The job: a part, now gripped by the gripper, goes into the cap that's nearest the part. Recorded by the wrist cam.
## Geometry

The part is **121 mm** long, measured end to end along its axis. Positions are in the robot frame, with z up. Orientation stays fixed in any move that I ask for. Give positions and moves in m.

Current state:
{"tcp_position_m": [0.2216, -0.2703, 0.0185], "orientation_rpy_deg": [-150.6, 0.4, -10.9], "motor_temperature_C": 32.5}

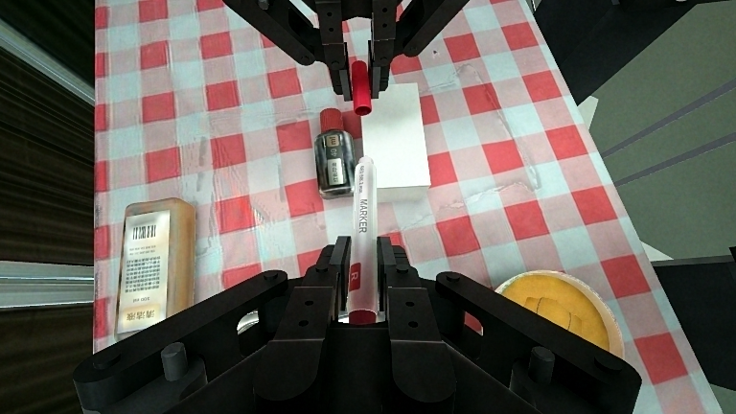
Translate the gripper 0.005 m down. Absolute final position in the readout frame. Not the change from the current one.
[0.2216, -0.2703, 0.0135]
